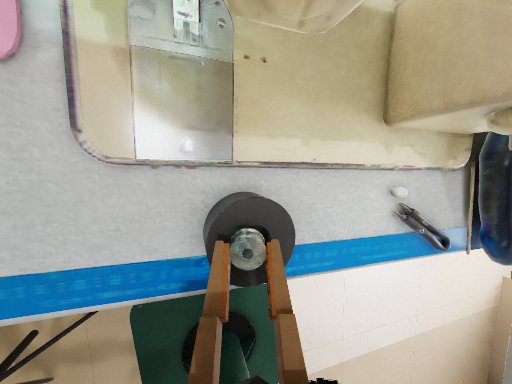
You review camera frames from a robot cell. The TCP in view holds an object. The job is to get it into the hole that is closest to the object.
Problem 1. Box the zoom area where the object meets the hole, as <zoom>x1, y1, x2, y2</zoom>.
<zoom>180, 150, 310, 280</zoom>
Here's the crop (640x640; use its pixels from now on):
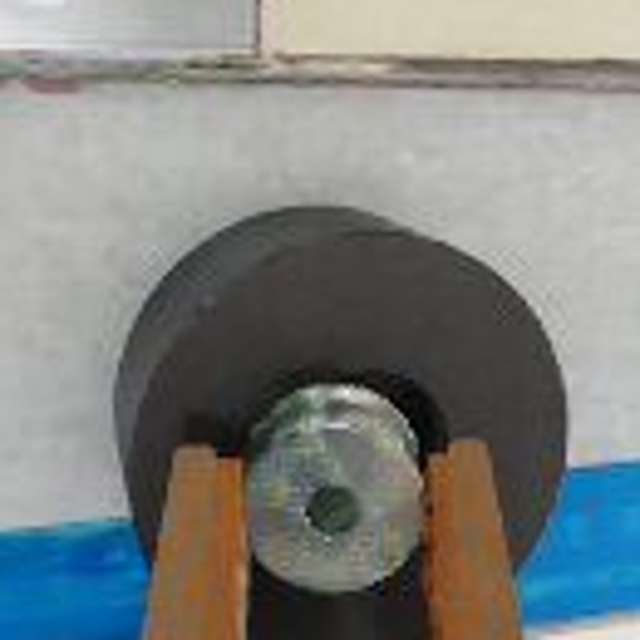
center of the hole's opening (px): (364, 459)
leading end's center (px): (332, 462)
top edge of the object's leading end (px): (332, 382)
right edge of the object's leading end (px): (419, 464)
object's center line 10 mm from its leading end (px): (332, 507)
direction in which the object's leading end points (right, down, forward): [-0.04, -0.25, 0.97]
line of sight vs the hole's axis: 27.1°
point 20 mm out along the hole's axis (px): (414, 517)
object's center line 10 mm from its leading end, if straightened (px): (357, 495)
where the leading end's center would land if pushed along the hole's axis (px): (298, 416)
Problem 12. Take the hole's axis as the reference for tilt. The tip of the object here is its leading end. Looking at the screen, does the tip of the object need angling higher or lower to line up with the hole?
Lower
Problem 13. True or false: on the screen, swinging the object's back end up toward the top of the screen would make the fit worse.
False
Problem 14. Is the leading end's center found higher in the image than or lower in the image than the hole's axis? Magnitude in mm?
higher, 7.1 mm
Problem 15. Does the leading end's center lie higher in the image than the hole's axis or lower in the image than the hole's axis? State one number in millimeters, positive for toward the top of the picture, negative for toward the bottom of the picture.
7.1
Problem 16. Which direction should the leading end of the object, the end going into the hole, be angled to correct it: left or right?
left
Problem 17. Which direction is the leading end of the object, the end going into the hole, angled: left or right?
right
